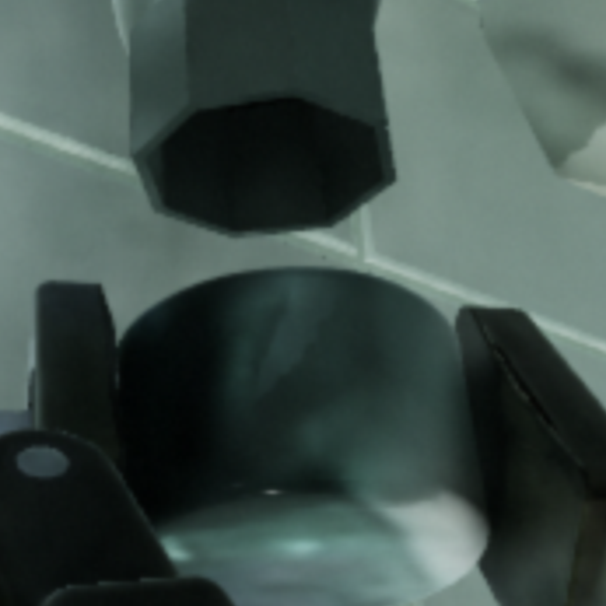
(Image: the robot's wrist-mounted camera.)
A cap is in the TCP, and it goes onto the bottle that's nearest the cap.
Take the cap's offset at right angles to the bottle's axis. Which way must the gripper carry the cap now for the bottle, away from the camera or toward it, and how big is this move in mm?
Away from the camera, 3 mm.
